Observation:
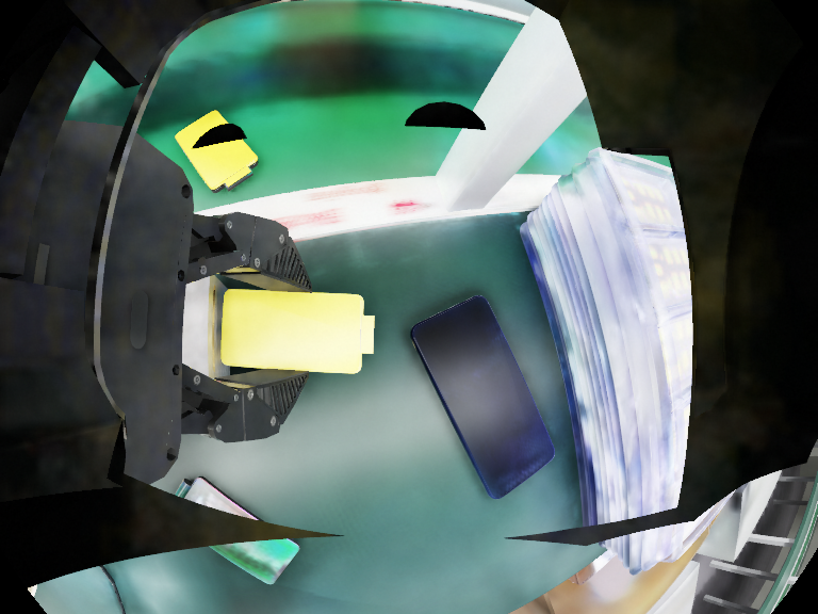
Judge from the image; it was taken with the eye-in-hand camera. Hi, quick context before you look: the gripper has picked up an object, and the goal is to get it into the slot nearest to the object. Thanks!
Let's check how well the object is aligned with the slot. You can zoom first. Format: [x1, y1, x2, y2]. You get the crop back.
[170, 200, 420, 450]
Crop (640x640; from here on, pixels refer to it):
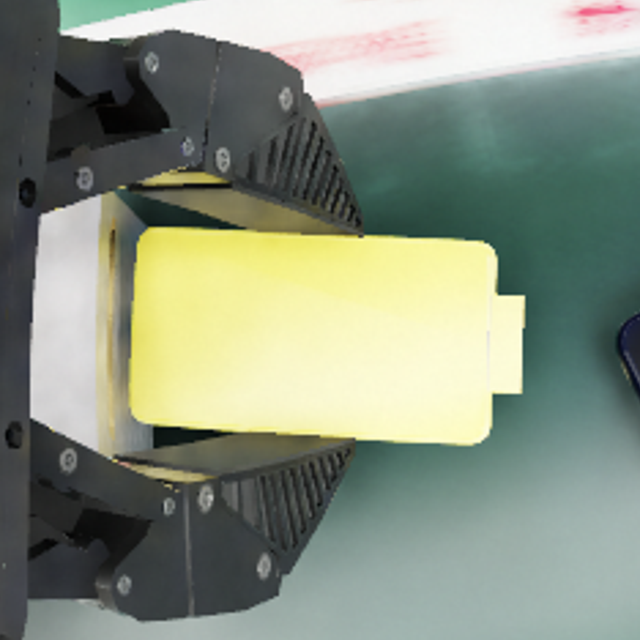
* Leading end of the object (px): [131, 324]
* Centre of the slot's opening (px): [110, 325]
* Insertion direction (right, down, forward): [-0.97, 0.05, -0.25]
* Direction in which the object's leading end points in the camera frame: [-0.99, -0.05, -0.15]
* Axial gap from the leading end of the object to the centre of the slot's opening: 5.0 mm
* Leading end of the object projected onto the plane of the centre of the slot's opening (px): [114, 324]

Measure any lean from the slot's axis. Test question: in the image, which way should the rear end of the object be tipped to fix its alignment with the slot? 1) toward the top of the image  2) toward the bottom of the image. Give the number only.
1

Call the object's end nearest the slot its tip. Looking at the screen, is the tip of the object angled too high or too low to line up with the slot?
Too high

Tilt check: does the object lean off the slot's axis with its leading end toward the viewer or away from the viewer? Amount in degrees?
Away, 6°

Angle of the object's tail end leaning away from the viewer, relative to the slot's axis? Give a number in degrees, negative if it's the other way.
-6

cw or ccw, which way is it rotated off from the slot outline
ccw

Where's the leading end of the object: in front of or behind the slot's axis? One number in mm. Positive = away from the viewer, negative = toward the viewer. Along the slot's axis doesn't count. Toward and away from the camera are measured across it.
3.6
